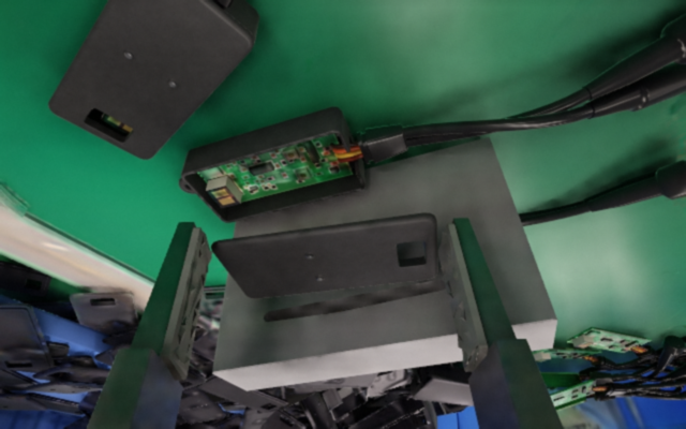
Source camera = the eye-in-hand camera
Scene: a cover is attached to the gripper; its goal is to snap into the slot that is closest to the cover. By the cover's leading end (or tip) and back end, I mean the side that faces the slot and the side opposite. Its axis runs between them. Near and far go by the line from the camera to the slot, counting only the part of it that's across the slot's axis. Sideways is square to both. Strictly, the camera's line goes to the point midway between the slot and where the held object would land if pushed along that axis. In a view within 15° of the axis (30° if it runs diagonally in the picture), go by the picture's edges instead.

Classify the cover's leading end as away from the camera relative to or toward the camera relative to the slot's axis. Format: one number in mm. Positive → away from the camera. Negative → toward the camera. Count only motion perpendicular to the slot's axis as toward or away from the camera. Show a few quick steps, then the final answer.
Leading end at (340, 288), slot at (350, 303)
Gap along the axis ≈ 6.6 mm
Pushed straight in, it lands at (346, 296)
Its miss has a component of 7.5 px away from the camera
Scale that way ≈ 2.4 px/mm
Offset = 7.5 / 2.4 = 3.1 mm
=> 3.1

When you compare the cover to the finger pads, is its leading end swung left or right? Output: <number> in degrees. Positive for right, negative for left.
12

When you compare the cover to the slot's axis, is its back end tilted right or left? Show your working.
Leading end at (340, 288)
30 mm back along its center line: (321, 239)
If it were straight, that would be at (307, 244)
The difference has a component of 13.9 px right
At about 3.37 px/mm, that's 13.9 / 3.37 = 4.1 mm
Its back end leans asin(4.1 / 30) = 8° that way, so its leading end points left
=> right

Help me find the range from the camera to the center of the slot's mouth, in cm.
15.3 cm

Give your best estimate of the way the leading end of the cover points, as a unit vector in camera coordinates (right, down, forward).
[0.18, 0.62, 0.76]

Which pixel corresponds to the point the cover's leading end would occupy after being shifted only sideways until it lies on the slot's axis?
(344, 295)
